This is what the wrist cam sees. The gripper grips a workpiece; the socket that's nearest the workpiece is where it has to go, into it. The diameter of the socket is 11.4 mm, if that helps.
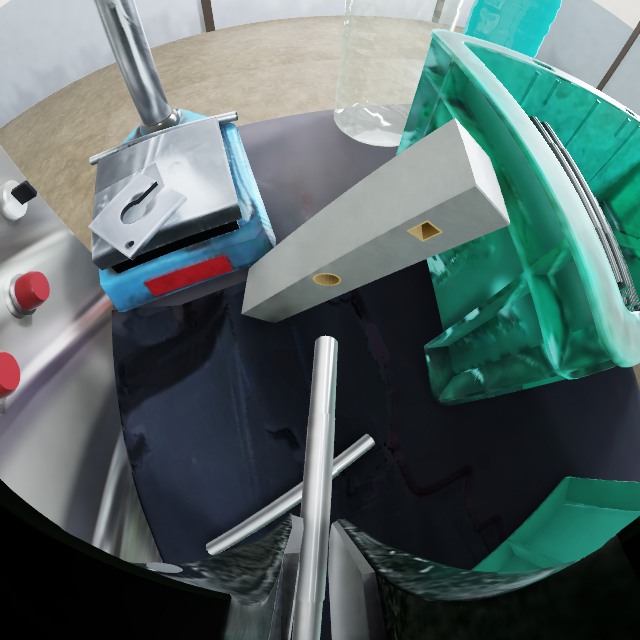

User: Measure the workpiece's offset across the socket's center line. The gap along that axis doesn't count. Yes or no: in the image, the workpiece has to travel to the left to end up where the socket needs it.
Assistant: Yes
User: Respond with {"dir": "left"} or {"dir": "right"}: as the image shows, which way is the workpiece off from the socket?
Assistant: {"dir": "right"}
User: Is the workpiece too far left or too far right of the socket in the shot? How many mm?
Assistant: Right, 2 mm
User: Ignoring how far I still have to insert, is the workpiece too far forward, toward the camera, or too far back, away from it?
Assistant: It's too far forward.
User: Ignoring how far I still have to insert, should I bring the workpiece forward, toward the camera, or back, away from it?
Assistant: I should bring it back.
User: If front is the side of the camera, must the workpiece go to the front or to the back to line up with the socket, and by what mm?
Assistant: To the back, 2 mm.
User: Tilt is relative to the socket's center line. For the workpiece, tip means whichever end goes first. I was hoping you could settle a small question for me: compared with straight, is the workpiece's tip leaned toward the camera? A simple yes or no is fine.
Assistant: No
